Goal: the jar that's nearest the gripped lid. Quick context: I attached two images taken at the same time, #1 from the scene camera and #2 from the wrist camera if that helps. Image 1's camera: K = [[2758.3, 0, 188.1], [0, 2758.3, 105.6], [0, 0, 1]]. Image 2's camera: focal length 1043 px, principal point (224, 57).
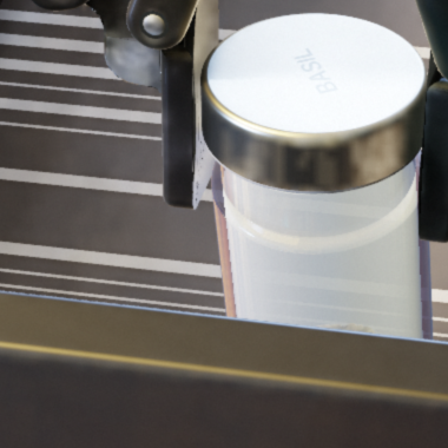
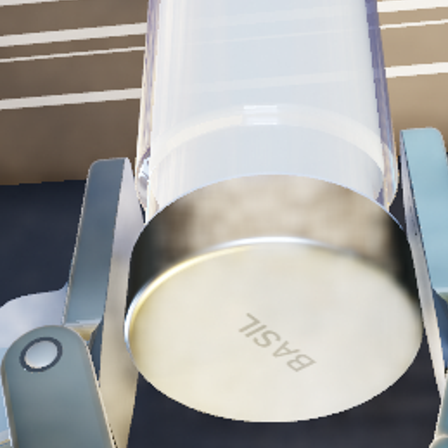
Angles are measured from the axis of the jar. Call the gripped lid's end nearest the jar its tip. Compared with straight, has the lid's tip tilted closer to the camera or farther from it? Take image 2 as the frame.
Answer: Farther from the camera.
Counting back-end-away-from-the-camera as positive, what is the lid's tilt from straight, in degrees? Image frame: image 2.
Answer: -9.4 degrees
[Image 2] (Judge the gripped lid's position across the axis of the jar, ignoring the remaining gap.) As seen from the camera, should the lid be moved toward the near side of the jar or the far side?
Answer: near
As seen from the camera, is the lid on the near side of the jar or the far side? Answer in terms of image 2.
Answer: far
